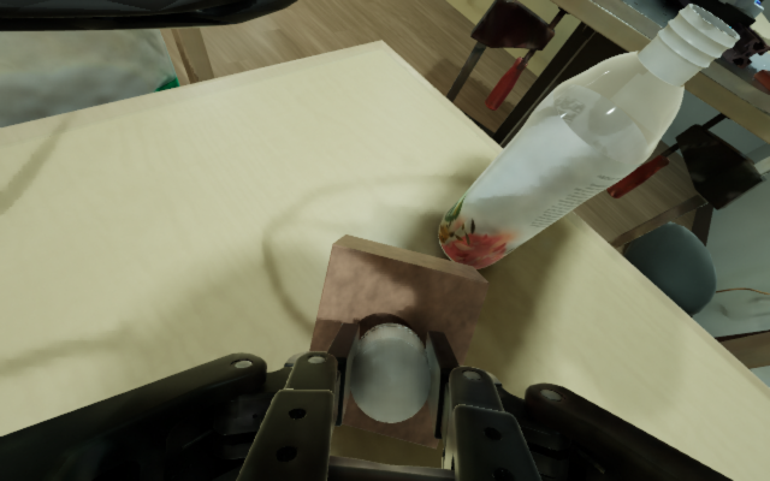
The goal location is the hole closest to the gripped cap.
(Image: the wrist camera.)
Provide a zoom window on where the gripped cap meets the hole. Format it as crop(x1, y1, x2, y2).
crop(300, 280, 460, 440)
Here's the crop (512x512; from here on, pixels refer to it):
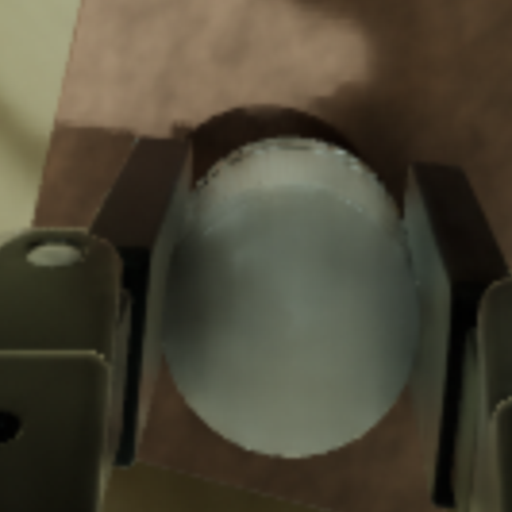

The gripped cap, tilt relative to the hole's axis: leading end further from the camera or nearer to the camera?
Further

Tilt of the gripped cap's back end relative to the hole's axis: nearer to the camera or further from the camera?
Nearer
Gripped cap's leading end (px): (290, 259)
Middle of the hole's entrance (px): (266, 209)
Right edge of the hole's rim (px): (377, 222)
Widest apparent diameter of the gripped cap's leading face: 249 px
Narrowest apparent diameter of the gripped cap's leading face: 236 px
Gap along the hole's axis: 12 mm
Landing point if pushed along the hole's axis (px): (293, 213)
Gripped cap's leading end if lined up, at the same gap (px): (261, 255)
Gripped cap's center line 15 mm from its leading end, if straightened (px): (285, 330)
